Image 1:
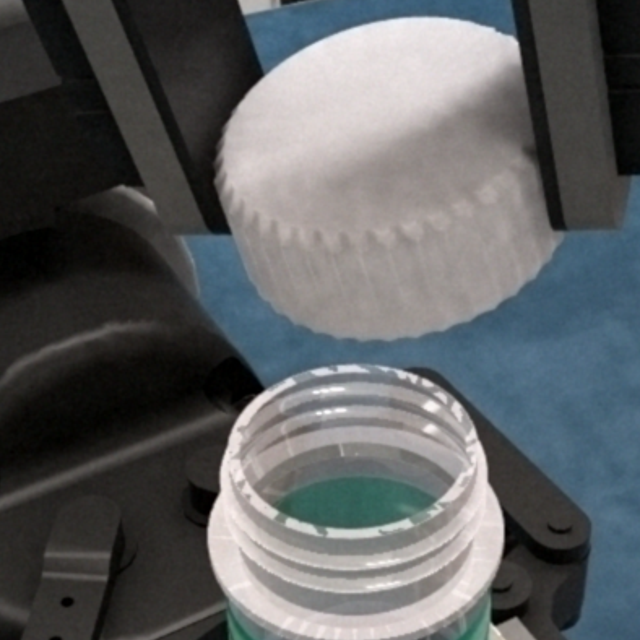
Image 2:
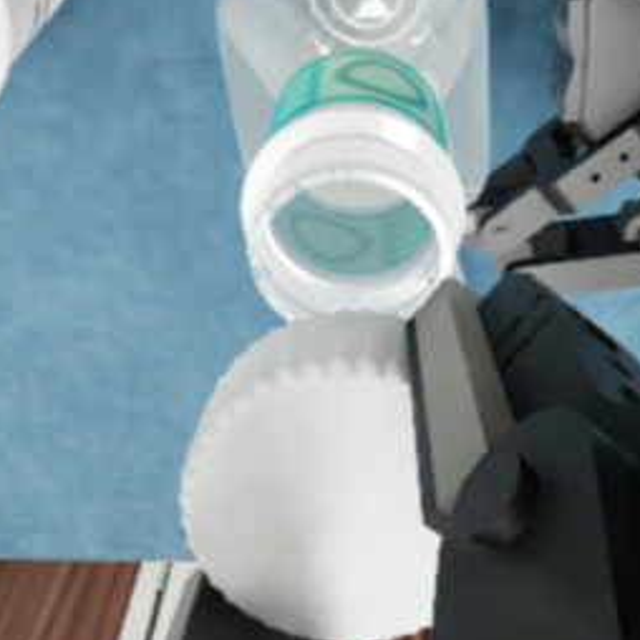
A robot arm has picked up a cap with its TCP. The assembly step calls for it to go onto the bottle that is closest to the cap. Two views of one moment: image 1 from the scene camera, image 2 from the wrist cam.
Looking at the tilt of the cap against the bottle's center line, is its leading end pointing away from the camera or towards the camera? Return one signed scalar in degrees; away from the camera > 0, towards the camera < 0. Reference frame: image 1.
5.7

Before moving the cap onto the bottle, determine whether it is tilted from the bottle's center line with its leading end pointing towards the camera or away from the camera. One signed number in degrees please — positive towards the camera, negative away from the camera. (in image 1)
-5.7

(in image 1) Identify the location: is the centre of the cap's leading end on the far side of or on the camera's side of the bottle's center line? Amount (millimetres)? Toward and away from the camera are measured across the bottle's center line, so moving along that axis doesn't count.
Far side, 4.5 mm

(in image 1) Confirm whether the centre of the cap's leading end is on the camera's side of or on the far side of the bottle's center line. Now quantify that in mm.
Far side, 4.5 mm

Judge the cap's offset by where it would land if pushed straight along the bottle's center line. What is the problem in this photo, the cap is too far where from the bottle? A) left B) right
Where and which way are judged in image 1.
B

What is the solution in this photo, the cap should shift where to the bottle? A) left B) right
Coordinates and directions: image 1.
A

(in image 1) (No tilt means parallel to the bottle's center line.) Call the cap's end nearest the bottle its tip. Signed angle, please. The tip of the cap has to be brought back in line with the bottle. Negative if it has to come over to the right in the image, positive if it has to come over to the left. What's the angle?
12.1°

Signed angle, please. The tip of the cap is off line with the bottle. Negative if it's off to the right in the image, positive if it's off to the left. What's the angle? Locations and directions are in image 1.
-12.1°

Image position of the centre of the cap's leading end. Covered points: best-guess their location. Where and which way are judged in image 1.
[407, 219]

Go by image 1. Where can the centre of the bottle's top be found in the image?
[352, 446]

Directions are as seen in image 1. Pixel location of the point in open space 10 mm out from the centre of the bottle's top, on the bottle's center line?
[350, 384]

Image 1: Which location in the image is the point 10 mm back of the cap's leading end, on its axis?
[387, 148]

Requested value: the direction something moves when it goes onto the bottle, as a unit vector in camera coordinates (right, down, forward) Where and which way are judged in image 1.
[0.02, 0.70, 0.71]

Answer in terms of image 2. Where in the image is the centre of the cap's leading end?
[355, 445]

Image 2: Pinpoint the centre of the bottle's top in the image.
[351, 261]

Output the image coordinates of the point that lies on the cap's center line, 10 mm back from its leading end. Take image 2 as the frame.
[352, 495]

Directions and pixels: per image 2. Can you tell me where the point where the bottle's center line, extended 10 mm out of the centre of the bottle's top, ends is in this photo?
[349, 299]

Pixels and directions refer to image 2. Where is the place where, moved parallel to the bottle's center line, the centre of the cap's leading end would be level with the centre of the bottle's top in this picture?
[361, 304]

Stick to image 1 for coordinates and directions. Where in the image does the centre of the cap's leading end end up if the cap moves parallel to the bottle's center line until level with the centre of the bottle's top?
[407, 420]
